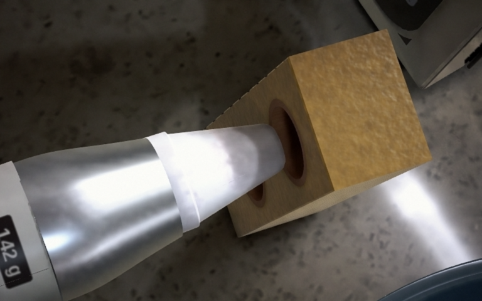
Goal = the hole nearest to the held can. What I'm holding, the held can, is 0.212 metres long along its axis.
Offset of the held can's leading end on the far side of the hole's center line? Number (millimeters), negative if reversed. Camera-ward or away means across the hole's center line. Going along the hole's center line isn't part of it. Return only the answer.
0
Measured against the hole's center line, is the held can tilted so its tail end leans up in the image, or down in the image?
Down
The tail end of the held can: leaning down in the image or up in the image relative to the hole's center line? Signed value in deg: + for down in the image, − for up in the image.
2
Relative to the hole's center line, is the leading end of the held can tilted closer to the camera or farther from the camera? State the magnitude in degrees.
Closer, 6°
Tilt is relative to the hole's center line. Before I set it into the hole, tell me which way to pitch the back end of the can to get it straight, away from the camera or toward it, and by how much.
Toward the camera by 6°
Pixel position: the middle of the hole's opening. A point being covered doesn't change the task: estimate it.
[287, 142]
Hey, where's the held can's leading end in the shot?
[279, 145]
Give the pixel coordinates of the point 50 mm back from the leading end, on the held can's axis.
[149, 190]
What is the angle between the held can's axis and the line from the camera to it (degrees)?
77°
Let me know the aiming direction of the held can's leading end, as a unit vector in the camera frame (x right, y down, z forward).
[0.93, -0.33, 0.20]
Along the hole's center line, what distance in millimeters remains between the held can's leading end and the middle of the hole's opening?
3 mm
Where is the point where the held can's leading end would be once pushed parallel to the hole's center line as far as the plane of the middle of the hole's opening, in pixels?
[287, 142]
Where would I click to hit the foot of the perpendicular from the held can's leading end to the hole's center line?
[279, 145]
